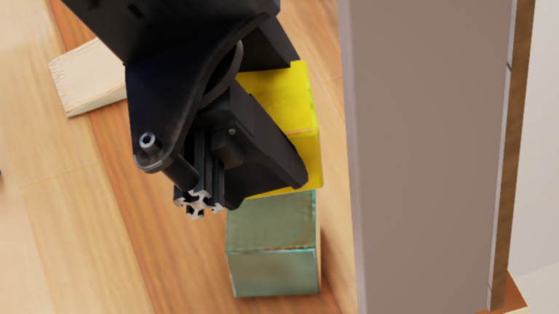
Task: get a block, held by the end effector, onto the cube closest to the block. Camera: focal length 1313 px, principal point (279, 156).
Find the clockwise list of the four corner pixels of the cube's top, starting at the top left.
(226, 176), (315, 172), (316, 249), (224, 252)
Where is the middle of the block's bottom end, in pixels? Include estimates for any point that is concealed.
(272, 159)
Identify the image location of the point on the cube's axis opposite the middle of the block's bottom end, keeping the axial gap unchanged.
(263, 167)
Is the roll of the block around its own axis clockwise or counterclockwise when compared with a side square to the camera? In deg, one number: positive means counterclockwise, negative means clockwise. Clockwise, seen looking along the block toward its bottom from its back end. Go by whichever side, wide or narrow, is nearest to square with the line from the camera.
1
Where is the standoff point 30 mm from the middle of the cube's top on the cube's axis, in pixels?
(262, 156)
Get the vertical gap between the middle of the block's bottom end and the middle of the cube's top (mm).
24.1
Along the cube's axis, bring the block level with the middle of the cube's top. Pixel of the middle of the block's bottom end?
(278, 204)
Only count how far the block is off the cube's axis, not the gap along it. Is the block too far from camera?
Yes
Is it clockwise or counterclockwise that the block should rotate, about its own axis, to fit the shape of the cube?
Clockwise
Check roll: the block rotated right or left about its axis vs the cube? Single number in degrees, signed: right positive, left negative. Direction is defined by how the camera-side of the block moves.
8
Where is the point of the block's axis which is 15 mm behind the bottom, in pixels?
(268, 129)
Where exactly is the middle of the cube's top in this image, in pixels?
(270, 211)
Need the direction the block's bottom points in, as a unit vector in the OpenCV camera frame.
[0.08, 0.60, 0.79]
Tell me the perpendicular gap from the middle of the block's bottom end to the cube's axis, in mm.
3.9
